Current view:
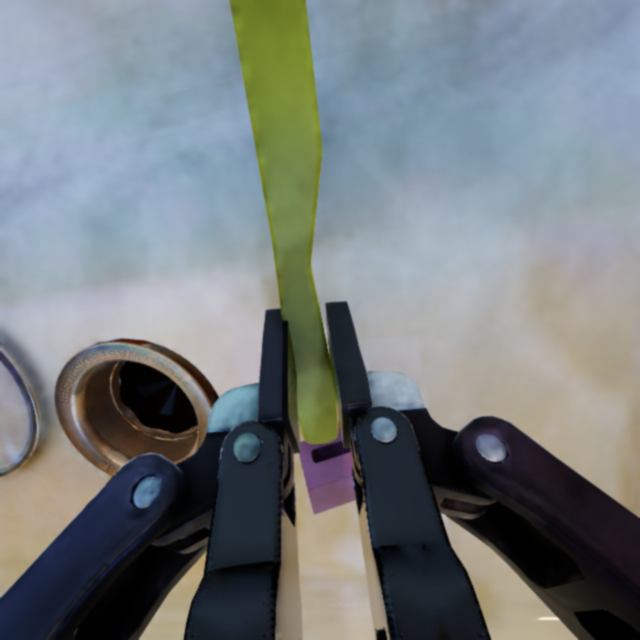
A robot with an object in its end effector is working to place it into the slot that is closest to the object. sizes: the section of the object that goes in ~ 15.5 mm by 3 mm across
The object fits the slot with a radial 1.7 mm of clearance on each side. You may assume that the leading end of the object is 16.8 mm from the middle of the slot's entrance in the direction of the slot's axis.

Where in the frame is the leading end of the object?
(321, 441)

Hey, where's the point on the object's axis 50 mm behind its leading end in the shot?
(308, 349)

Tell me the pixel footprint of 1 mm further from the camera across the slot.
2.1

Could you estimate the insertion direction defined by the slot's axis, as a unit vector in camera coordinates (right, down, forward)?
[0.09, 0.78, 0.61]

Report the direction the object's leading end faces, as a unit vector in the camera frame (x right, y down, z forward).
[0.09, 0.82, 0.56]

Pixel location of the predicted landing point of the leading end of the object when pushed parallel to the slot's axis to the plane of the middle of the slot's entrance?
(324, 461)

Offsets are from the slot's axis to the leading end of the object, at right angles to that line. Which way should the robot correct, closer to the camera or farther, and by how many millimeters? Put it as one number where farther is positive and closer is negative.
+4.3 mm

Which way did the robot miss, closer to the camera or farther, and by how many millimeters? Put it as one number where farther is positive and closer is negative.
-4.3 mm

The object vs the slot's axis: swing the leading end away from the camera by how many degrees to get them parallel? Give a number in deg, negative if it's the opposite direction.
3

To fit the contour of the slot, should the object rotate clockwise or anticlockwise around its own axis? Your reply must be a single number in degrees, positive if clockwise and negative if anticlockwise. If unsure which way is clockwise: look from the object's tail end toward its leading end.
-11

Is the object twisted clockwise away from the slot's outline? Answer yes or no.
Yes

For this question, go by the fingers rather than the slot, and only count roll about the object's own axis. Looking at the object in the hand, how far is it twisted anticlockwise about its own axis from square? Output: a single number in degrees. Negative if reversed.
0
